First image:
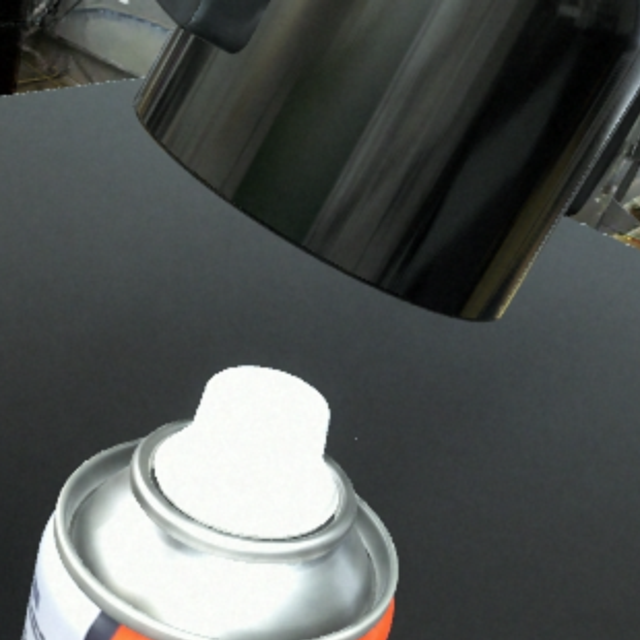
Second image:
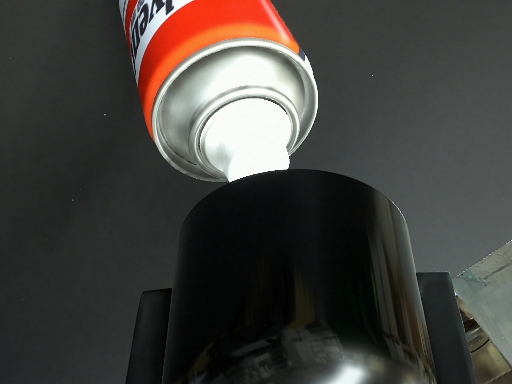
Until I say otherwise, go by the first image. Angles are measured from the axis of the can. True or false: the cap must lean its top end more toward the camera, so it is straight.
True

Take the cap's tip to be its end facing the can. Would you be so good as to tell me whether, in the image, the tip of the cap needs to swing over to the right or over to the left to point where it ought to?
It needs to swing 14° over to the right.
